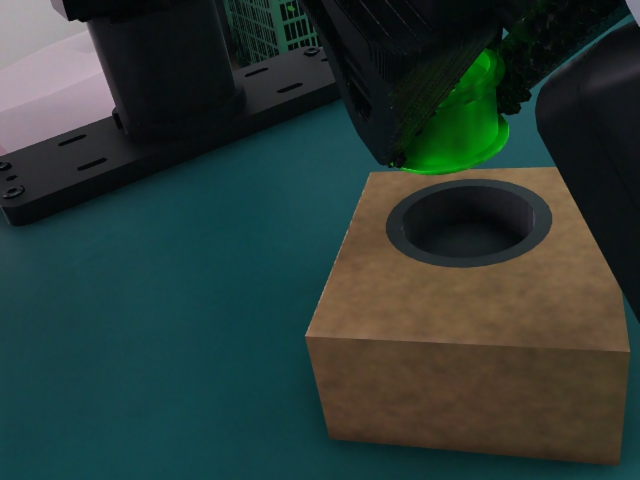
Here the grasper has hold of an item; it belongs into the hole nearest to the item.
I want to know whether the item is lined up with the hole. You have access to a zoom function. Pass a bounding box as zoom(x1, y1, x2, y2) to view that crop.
zoom(280, 10, 600, 330)
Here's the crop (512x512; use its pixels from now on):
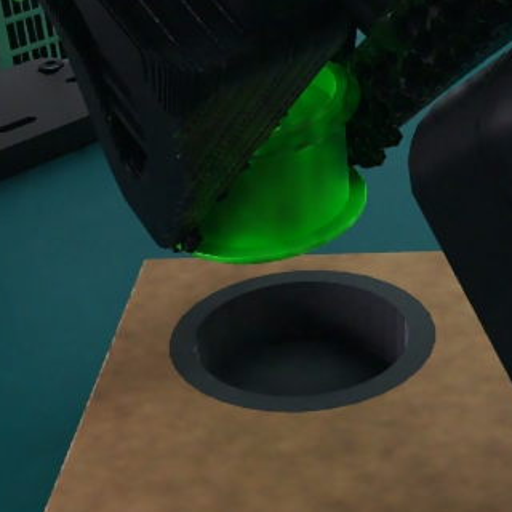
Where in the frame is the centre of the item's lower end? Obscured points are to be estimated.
(261, 212)
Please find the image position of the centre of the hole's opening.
(298, 334)
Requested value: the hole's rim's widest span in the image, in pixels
215 px
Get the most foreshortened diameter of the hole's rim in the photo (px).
114 px
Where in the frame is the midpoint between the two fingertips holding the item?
(238, 181)
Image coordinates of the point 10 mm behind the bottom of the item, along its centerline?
(255, 160)
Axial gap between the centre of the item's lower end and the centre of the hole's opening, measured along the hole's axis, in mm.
19.8 mm
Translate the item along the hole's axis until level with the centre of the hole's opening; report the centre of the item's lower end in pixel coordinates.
(269, 312)
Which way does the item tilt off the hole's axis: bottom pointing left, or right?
Right
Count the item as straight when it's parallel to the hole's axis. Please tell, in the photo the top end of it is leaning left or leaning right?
left
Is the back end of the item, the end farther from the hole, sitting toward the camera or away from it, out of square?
Toward the camera
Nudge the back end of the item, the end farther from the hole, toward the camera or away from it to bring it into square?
Away from it
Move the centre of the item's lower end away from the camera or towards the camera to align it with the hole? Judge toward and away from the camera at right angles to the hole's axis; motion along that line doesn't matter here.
Towards
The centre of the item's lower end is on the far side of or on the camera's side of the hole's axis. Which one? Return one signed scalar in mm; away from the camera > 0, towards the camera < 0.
8.2
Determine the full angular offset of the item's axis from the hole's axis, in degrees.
6 degrees
